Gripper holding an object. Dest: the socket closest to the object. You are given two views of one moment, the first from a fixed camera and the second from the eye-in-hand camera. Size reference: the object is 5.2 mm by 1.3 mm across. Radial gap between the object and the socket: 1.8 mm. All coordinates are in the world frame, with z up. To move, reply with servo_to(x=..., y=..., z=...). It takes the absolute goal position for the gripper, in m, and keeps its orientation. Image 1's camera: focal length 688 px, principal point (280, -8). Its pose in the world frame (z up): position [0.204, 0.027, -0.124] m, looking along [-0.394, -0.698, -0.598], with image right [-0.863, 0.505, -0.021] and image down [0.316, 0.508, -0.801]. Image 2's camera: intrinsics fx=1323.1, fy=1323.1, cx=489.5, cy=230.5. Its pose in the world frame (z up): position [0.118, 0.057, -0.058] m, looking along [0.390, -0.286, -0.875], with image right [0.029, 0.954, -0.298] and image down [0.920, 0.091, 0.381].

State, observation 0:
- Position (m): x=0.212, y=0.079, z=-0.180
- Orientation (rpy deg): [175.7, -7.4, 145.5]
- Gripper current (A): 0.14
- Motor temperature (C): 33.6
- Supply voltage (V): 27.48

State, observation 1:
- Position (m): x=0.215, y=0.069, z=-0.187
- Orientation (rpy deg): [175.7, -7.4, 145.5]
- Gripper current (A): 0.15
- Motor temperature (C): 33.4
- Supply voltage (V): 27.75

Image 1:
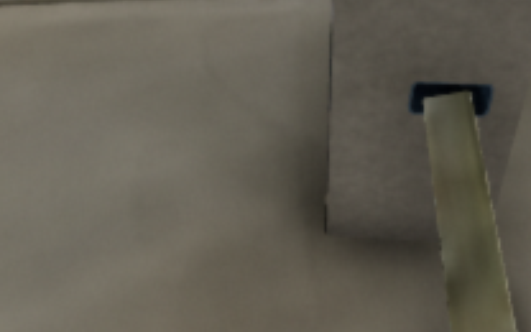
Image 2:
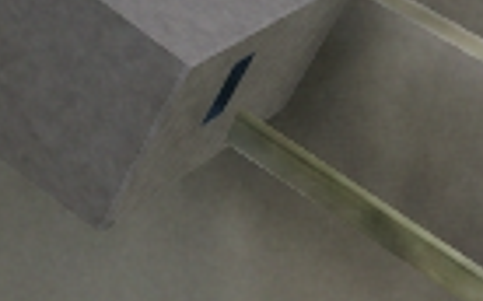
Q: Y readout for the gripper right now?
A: 0.069 m

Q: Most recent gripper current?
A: 0.15 A
